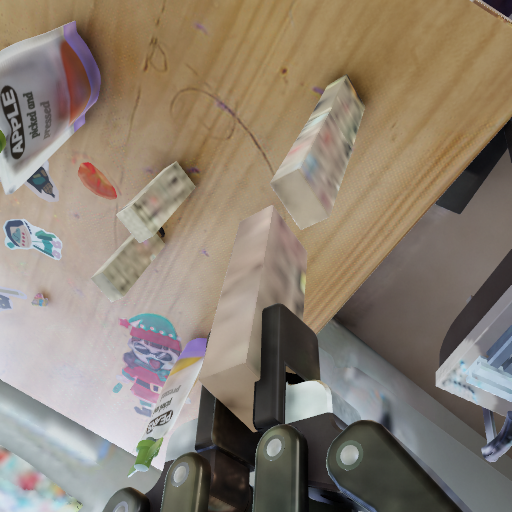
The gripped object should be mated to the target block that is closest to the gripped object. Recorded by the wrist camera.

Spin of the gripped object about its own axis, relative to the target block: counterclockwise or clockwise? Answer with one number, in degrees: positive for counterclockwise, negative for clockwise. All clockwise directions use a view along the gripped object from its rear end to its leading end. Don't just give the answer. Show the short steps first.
Across its leading end, its midline runs from (257, 245) to (291, 228)
Matched to the target block, that would run from (258, 245) to (290, 228)
So it's rolled about 1° clockwise
So: -1
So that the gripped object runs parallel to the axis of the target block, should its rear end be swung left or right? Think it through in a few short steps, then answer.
Leading end at (274, 237)
50 mm back along its center line: (259, 330)
If it were straight, that would be at (233, 323)
The difference has a component of 26.9 px right
At about 3.34 px/mm, that's 26.9 / 3.34 = 8.1 mm
Its rear end leans asin(8.1 / 50) = 9° that way, so its leading end points left
So: left
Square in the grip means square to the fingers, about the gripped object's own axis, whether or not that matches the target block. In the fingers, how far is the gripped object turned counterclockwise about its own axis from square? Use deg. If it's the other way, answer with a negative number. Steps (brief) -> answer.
Across its leading end, its midline runs from (257, 245) to (291, 228)
Square in the fingers, that would run from (257, 245) to (290, 228)
So it's rolled about 1° clockwise
So: -1
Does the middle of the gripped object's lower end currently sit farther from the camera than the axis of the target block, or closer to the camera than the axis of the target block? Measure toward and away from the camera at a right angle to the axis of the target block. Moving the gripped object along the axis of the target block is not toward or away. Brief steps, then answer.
Leading end at (274, 237), target block at (299, 200)
Gap along the axis ≈ 27.2 mm
Pushed straight on, it lands at (290, 203)
Its miss has a component of 6.6 px farther from the camera
Scale that way ≈ 2.08 px/mm
Offset = 6.6 / 2.08 = 3.2 mm
So: farther
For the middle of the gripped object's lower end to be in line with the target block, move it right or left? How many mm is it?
right, 3.0 mm
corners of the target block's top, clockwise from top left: (268, 183), (298, 167), (330, 217), (300, 231)
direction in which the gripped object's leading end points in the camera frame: [0.12, -0.59, 0.80]
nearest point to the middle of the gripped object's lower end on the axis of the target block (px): (284, 234)
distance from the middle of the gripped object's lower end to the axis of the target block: 4.3 mm
